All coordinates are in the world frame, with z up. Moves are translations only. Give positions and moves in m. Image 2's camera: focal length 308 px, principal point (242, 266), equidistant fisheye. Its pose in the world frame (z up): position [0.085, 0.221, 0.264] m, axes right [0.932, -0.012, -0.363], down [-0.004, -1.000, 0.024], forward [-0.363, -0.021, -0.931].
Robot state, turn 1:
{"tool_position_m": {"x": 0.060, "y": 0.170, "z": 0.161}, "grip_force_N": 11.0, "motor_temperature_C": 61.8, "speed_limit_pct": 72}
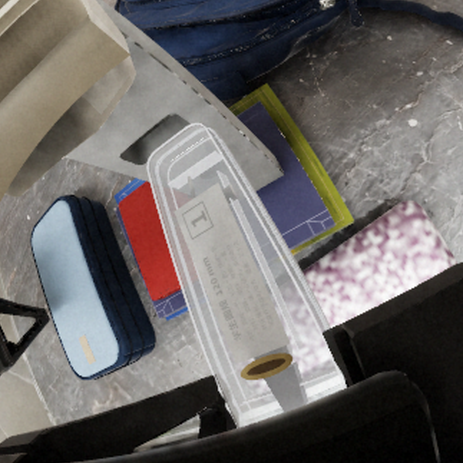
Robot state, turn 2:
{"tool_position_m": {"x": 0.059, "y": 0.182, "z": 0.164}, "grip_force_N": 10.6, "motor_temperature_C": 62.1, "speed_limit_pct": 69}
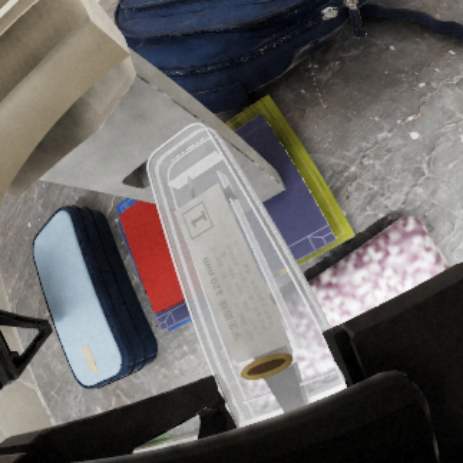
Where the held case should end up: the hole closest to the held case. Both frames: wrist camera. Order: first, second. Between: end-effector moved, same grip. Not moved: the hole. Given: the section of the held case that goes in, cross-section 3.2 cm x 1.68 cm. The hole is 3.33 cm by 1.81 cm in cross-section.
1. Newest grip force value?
10.6 N

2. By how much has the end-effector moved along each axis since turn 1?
{"x": -0.001, "y": 0.012, "z": 0.003}

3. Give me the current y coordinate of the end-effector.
0.182 m
